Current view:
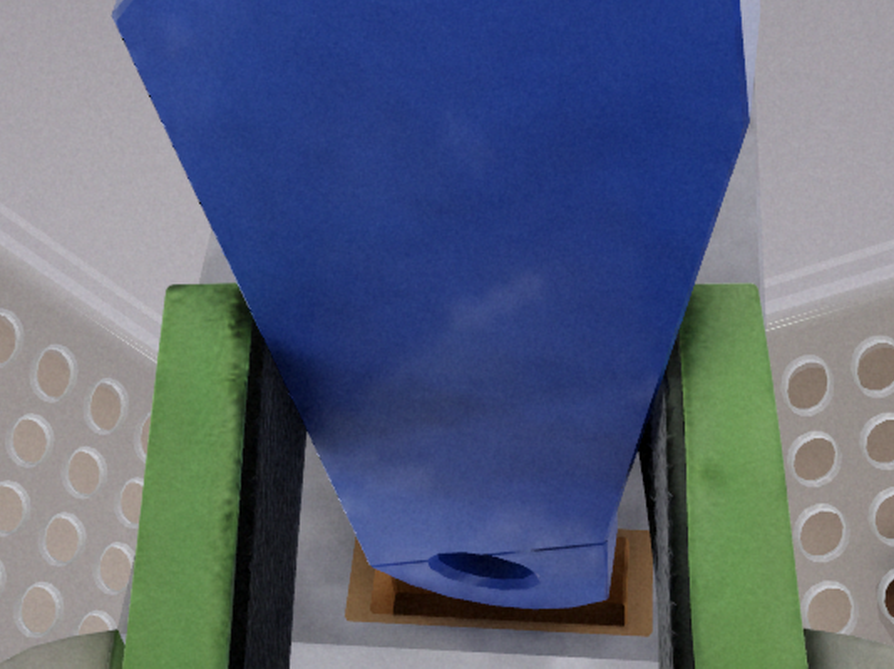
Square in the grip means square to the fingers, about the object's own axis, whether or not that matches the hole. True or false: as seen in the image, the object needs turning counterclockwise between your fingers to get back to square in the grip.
True

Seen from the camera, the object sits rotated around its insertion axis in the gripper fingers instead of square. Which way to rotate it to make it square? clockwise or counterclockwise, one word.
counterclockwise

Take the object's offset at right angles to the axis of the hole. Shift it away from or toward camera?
Away

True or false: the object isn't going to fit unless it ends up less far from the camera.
False

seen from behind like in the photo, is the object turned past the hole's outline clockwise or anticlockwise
clockwise

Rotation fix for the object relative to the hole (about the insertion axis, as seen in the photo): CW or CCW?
CCW

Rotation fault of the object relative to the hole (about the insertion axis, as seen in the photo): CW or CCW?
CW

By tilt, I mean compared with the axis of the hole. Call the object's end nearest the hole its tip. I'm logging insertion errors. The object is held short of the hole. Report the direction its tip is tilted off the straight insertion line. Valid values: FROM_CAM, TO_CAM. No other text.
FROM_CAM
